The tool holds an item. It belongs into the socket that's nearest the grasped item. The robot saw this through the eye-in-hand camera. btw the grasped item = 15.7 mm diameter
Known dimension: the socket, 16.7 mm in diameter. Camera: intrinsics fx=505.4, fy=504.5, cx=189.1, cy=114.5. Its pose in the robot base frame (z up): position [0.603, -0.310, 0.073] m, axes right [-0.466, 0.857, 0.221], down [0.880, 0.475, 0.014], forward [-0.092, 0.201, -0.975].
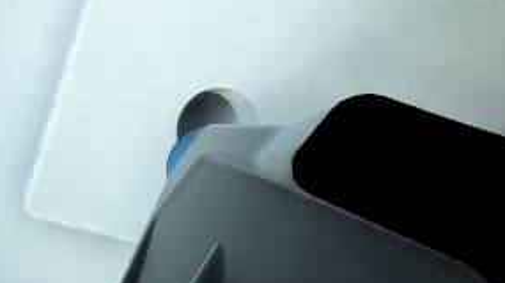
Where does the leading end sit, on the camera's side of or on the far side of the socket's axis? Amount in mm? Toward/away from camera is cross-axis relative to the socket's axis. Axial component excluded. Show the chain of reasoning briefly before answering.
Leading end at [206, 168], socket at [220, 131]
Gap along the axis ≈ 1.2 mm
Pushed straight in, it lands at [205, 167]
Its miss has a component of 3.9 px towards the camera
Scale that way ≈ 5.03 px/mm
Offset = 3.9 / 5.03 = 0.8 mm
Answer: camera's side, 0.8 mm
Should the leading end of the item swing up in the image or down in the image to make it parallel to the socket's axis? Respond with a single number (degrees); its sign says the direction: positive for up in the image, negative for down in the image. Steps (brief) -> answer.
Leading end at [206, 168]
10 mm back along its center line: [221, 177]
If it were straight, that would be at [221, 175]
The difference has a component of 2.3 px down in the image
At about 5.93 px/mm, that's 2.3 / 5.93 = 0.4 mm
Its rear end leans asin(0.4 / 10) = 2° that way, so its leading end points up in the image
Answer: -2
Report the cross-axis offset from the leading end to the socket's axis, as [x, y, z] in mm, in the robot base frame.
[-7.4, -0.6, 0.0]
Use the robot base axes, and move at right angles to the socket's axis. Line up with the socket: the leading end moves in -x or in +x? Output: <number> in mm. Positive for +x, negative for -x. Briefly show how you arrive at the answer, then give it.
Move down in the image ≈ -7.4 mm, along [0.98, 0.19, 0.00]
Move away from the camera ≈ 0.8 mm, along [-0.19, 0.98, 0.00]
x: -7.4 × 0.98 + 0.8 × -0.19 = -7.4 mm
Answer: -7.4
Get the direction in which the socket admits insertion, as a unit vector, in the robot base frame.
[0.00, 0.00, -1.00]
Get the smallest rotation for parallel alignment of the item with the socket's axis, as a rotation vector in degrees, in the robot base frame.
[1, -2, 0]
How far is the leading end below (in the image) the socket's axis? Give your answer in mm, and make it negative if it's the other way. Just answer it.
7.4
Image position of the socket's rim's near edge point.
[179, 118]
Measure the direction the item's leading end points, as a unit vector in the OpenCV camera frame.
[-0.21, -0.05, 0.98]
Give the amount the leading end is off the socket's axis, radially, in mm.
7.4 mm
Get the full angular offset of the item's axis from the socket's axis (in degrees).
2 degrees
